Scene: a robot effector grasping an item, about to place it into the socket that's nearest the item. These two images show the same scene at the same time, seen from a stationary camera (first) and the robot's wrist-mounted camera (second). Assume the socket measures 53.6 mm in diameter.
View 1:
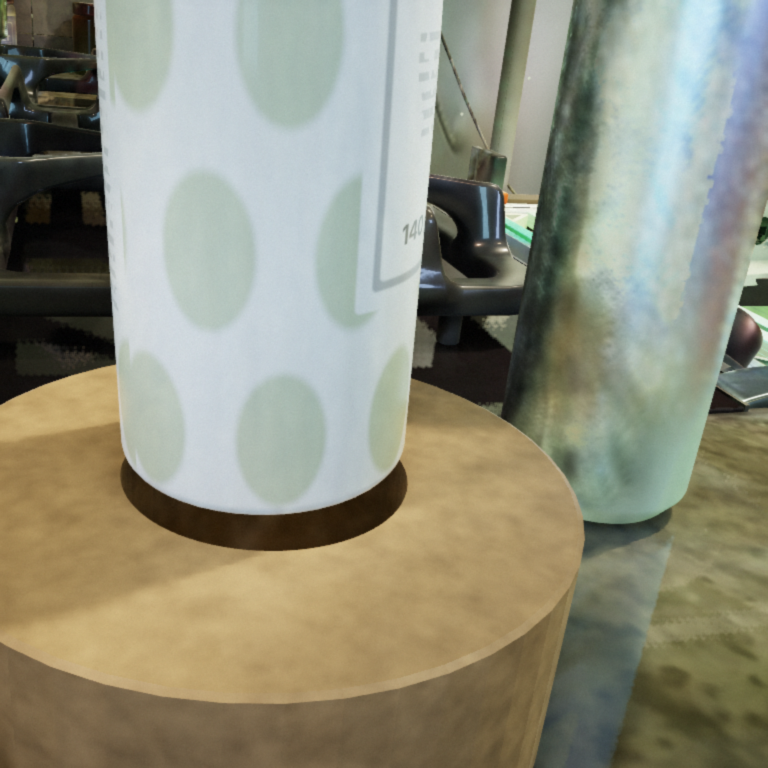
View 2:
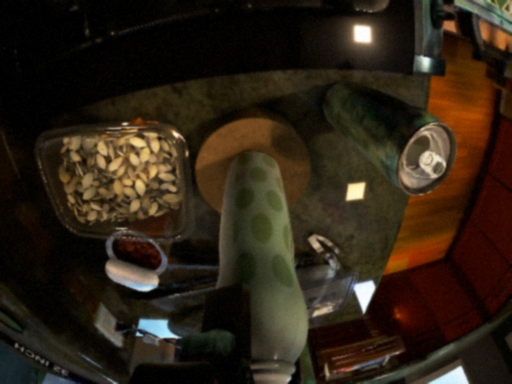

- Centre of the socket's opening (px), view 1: [267, 469]
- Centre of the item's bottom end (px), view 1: [266, 442]
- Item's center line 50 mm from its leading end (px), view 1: [269, 181]
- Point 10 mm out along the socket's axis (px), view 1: [270, 422]
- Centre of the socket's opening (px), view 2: [253, 175]
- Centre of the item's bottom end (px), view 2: [253, 174]
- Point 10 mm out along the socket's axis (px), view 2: [254, 179]
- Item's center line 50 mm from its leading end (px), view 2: [254, 204]
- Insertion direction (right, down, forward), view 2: [-0.07, -0.53, 0.85]
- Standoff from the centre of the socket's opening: 4.1 mm
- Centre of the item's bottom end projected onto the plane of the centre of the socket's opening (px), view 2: [253, 172]
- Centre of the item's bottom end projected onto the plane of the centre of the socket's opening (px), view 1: [265, 461]

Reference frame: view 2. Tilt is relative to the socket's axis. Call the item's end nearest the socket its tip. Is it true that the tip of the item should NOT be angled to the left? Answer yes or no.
no

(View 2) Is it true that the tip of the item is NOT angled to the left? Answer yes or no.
yes

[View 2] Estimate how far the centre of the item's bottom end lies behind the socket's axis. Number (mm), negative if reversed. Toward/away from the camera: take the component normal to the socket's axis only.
-3.2

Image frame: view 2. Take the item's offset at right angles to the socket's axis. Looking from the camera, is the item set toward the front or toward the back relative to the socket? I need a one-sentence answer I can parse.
It is set toward the front.

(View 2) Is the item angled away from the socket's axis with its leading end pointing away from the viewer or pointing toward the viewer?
Toward

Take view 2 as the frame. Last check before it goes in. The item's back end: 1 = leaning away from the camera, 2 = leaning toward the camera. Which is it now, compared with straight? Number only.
1

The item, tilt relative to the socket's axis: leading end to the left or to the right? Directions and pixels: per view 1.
Right
